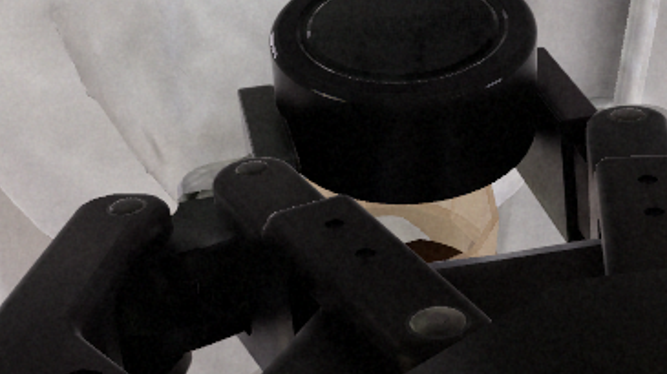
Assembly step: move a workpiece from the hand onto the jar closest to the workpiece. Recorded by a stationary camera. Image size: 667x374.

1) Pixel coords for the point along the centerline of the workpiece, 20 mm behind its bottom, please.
(401, 25)
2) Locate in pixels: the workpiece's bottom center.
(406, 124)
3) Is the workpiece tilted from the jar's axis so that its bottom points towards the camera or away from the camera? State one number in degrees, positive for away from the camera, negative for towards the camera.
-3
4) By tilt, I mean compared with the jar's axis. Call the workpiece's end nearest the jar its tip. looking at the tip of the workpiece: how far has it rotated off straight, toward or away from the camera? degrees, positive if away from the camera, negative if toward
-3°
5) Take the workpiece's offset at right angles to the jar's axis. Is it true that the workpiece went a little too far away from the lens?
No
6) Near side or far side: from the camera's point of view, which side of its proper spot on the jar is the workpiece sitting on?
Near side
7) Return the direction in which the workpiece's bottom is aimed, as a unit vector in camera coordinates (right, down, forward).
[0.08, 0.82, 0.56]
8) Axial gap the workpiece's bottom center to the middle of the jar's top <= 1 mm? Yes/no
No
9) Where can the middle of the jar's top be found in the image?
(397, 203)
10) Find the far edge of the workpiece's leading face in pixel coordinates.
(410, 55)
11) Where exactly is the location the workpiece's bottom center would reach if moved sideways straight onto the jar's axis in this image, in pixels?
(402, 99)
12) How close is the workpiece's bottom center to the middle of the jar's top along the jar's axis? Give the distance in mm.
24.6 mm
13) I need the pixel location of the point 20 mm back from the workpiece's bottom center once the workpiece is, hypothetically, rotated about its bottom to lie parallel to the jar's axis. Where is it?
(411, 28)
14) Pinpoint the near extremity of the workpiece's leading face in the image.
(402, 205)
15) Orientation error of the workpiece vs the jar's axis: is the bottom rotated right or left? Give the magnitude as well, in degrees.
Right, 4°
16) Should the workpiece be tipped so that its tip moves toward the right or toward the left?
Its tip should move toward the left.
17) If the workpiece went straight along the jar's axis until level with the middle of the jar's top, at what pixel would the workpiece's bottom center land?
(401, 229)
